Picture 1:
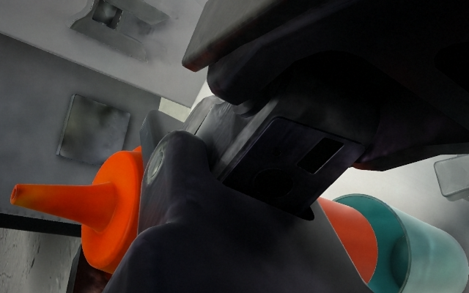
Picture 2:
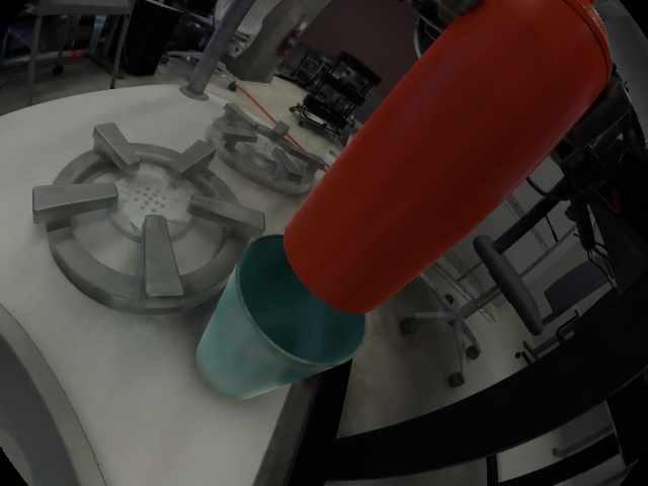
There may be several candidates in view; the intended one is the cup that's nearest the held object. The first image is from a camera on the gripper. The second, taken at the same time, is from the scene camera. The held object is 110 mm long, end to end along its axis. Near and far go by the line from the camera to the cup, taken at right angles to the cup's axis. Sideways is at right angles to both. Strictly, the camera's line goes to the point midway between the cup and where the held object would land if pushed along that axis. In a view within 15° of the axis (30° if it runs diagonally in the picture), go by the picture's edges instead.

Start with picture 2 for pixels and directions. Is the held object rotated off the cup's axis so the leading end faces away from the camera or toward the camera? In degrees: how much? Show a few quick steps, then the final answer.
Leading end at [335, 261]
50 mm back along its center line: [468, 123]
If it were straight, that would be at [469, 123]
The difference has a component of 0.4 px toward the camera
At about 0.69 px/mm, that's 0.4 / 0.69 = 0.6 mm
Its back end leans asin(0.6 / 50) = 1° that way, so its leading end points away from the camera
So: away, 1°
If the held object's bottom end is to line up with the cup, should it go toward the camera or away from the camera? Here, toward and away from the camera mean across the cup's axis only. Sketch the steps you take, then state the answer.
Picture 2: leading end at [335, 261], cup at [309, 292]
Picture 1: leading end at [336, 250], cup at [351, 252]
Let g be the gap along the axis, d the offset away from picture 2's camera, and s the offset downward in picture 2
s ≈ -1.2 mm
In picture 2 it looks 11.3 mm out along the axis: 0.75 g + 0.66 d + 0.01 s = 11.3
In picture 1 it looks 5.5 mm out along the axis: 0.53 g - 0.6 d + 0.59 s = 5.5
Solving: g = 13.6 mm, d = 1.7 mm
So: toward
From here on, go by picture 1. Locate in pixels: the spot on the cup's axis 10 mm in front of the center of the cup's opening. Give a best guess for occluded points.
[337, 249]
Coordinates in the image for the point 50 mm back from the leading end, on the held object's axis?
[237, 231]
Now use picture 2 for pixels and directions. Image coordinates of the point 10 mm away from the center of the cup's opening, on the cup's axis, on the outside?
[328, 274]
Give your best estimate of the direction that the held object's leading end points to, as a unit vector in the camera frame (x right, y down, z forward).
[-0.57, 0.63, 0.52]
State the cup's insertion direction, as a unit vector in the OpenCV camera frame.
[-0.58, 0.63, 0.52]
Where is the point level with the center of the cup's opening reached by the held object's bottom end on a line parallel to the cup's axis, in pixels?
[309, 287]
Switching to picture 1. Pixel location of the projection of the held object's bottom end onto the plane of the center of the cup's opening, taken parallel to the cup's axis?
[356, 253]
